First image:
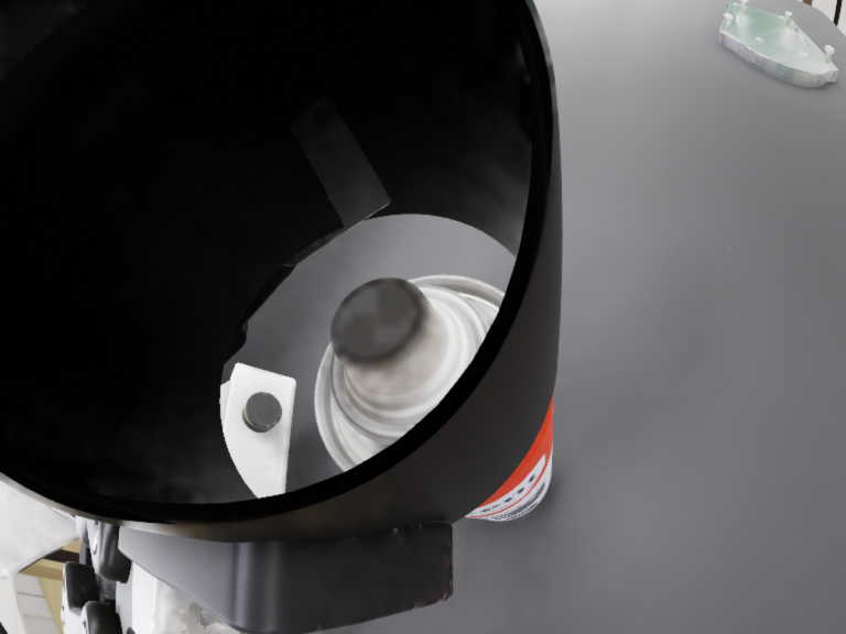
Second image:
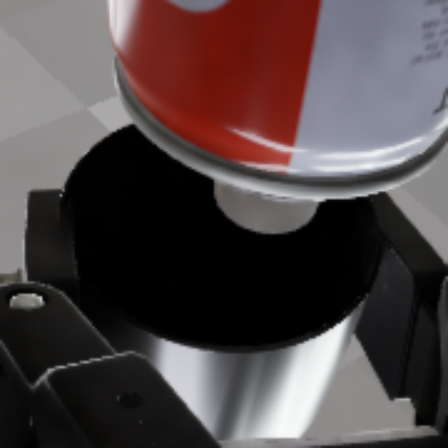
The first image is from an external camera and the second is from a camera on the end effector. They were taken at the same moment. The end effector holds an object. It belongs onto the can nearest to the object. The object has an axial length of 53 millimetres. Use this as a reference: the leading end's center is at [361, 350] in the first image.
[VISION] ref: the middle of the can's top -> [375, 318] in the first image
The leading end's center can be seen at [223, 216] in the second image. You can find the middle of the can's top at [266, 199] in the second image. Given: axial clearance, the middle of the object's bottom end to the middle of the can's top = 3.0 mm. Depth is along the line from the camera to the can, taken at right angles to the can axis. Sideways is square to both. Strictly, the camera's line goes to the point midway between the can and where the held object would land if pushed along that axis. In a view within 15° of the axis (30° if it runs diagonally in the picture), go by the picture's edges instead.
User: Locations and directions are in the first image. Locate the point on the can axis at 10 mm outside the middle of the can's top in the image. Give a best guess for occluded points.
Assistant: [346, 281]

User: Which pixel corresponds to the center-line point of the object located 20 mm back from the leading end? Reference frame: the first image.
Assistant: [285, 264]

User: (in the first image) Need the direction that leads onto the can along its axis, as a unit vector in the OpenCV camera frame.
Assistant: [0.30, 0.50, 0.82]

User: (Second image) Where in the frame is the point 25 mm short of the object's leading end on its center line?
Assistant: [204, 313]

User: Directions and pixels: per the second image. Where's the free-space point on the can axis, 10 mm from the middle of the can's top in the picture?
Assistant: [257, 243]

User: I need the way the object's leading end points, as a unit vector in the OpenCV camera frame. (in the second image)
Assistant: [-0.03, -0.72, -0.69]

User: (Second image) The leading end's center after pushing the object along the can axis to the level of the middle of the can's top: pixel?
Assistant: [225, 202]

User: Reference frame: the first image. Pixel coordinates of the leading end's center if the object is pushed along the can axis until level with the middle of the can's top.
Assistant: [369, 358]

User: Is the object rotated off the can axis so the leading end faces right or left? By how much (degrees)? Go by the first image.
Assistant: 1° left

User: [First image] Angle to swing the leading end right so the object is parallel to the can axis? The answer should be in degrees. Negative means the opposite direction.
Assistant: 1

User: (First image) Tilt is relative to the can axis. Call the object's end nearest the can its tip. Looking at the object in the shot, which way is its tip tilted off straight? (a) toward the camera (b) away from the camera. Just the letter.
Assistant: b

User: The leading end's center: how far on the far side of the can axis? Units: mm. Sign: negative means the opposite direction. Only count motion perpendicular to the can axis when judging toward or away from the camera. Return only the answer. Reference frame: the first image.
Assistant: -5.0

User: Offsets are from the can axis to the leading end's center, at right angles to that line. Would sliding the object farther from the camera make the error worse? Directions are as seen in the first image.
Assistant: No
